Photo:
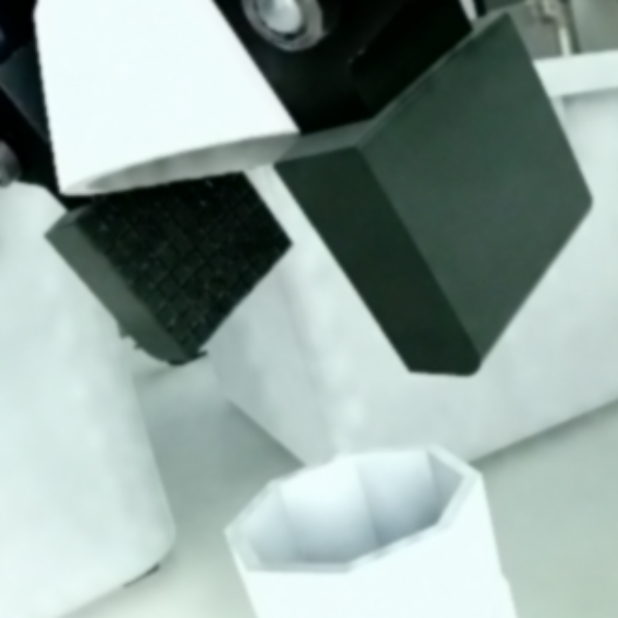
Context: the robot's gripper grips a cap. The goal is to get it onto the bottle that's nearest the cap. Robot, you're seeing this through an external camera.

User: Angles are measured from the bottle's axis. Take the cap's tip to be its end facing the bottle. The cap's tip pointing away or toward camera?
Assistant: toward
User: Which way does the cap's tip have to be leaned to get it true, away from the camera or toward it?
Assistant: Away
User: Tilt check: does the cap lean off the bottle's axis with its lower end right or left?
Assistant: Left
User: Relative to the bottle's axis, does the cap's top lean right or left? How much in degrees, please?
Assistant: 6 degrees right
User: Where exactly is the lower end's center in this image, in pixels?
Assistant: [246, 156]
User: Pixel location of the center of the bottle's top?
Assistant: [349, 501]
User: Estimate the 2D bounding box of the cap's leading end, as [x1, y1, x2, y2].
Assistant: [60, 121, 432, 195]
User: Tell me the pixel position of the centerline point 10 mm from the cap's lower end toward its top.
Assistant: [230, 40]
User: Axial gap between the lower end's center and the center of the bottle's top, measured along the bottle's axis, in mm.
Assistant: 32 mm
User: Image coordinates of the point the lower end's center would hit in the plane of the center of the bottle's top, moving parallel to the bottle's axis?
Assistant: [344, 504]
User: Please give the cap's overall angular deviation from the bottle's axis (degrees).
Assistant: 9
